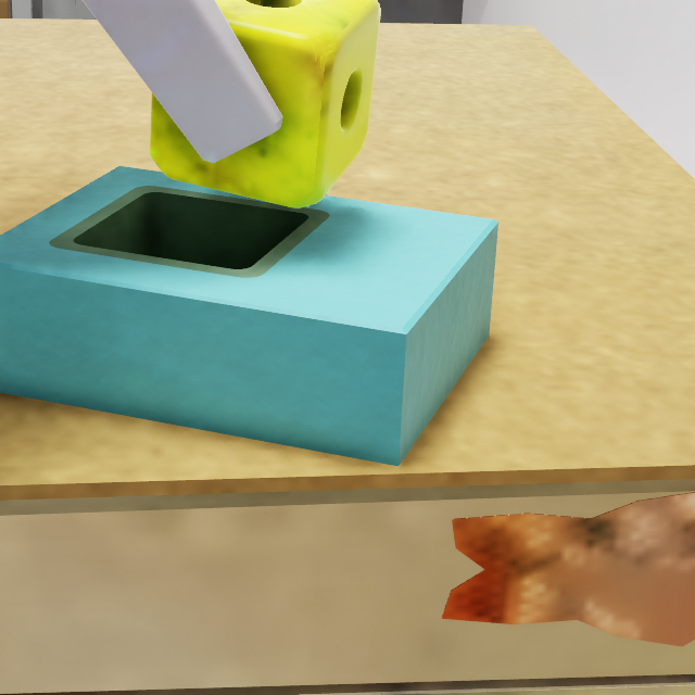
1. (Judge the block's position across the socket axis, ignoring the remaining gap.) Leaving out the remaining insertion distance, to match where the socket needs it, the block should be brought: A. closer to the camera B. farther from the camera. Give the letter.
A

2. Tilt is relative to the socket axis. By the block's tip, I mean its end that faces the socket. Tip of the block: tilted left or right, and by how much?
Left by 2°

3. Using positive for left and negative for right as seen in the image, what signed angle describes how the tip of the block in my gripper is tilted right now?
2°

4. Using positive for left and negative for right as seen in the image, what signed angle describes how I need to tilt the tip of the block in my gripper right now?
-2°

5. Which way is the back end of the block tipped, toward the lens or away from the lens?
Toward the lens

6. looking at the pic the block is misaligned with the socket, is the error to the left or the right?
to the right

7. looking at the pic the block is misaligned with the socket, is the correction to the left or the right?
to the left

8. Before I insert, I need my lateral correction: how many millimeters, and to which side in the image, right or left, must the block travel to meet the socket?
13.6 mm, left
